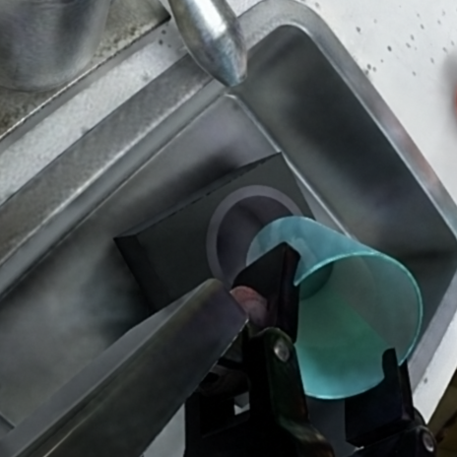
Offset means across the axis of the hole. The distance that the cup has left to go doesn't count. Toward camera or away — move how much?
2 mm toward the camera.

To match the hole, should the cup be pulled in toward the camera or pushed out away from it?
Pulled in

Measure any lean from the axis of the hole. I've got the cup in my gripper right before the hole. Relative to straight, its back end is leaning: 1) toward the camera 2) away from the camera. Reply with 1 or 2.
1

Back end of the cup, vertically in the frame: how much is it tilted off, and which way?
18°, down

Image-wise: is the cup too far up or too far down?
Too far down
